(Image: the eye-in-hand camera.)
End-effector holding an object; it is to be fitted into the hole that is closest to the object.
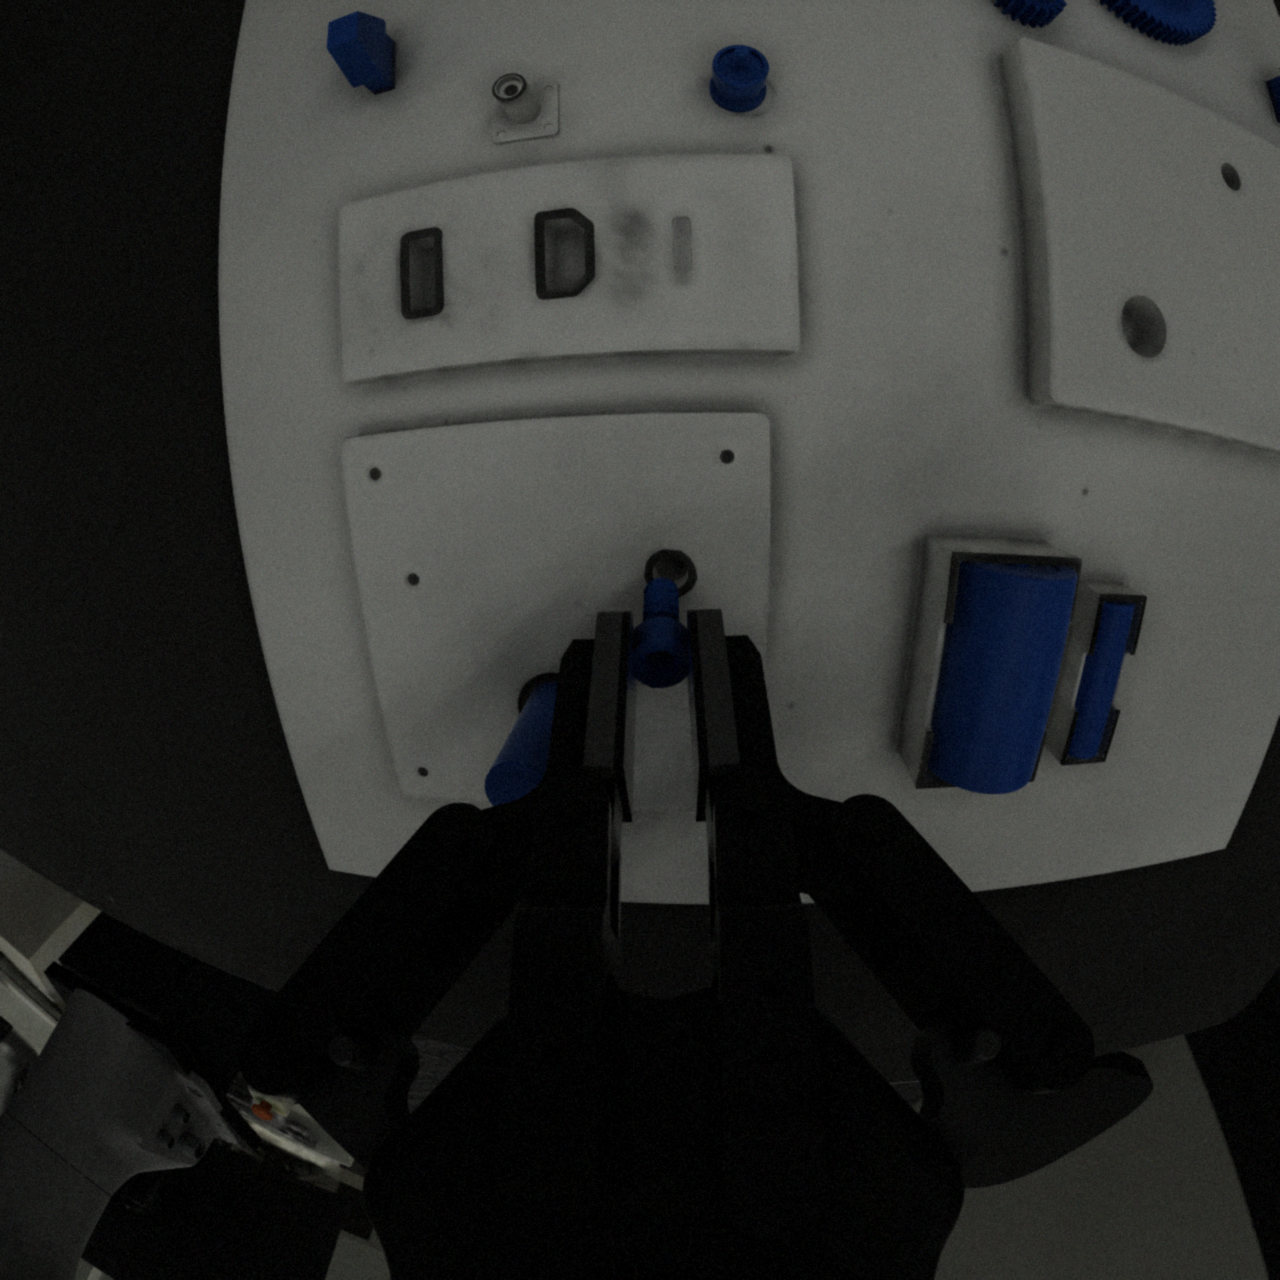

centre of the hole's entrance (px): (670, 574)
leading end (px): (661, 591)
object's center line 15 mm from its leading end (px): (661, 626)
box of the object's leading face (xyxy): [643, 576, 678, 605]
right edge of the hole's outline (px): (688, 577)
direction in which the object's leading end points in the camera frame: [0.02, -0.58, 0.82]
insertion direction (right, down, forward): [0.09, -0.36, 0.93]
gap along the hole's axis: 0.75 cm
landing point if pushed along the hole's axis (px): (662, 582)
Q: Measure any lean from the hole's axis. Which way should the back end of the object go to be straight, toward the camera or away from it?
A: Toward the camera, by 14°.
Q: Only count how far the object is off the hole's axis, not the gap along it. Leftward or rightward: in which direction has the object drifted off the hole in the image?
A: Leftward
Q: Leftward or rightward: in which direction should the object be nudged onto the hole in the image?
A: Rightward
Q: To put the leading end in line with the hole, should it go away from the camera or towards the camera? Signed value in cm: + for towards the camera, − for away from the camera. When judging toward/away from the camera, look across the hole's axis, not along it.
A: 0.24
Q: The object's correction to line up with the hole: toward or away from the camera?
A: Toward
